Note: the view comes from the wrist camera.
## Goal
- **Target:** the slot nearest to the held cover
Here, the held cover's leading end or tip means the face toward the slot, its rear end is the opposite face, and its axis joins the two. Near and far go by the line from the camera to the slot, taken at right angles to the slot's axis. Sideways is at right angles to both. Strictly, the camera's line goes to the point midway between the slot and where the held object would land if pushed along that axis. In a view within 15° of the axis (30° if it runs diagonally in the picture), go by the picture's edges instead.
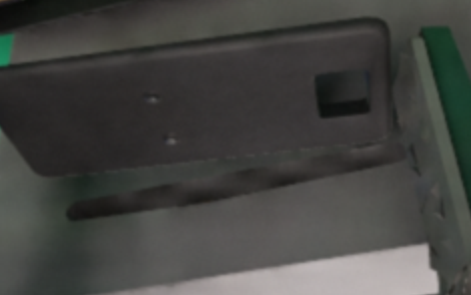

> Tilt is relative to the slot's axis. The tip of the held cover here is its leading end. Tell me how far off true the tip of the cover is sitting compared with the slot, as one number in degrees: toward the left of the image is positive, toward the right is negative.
8°
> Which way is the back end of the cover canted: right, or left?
It's canted right.
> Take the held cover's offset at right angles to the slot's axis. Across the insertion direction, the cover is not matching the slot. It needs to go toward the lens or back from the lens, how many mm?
Toward the lens, 3 mm.
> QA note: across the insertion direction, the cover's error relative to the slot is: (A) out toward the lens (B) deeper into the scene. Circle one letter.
B
